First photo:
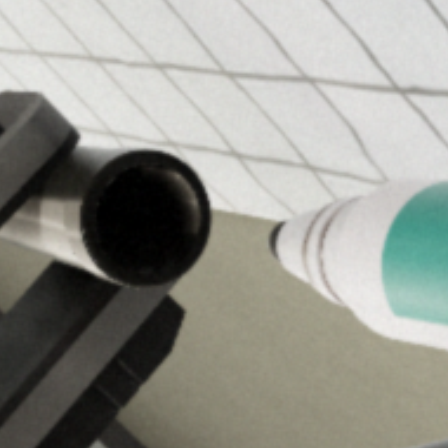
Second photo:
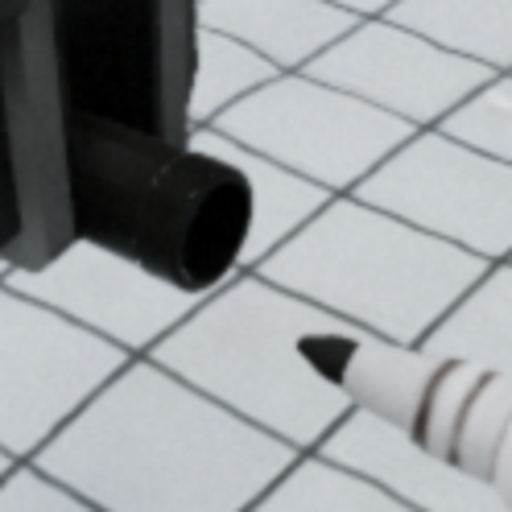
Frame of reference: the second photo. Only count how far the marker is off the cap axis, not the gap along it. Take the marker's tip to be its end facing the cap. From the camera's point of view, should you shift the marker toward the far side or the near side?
The far side

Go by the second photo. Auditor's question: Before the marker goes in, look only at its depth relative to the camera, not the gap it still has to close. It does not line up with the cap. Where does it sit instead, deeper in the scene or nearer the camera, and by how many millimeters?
Nearer the camera, 1.1 mm

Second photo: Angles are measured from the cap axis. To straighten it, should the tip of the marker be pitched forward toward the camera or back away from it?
The tip should be pitched back away from the camera.

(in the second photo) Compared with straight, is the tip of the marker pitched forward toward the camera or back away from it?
The tip is pitched forward toward the camera.

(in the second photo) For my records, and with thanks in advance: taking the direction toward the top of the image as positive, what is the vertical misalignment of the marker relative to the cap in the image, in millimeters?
-7.8 mm

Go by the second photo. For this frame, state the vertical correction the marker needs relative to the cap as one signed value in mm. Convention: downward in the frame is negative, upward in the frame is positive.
+7.8 mm
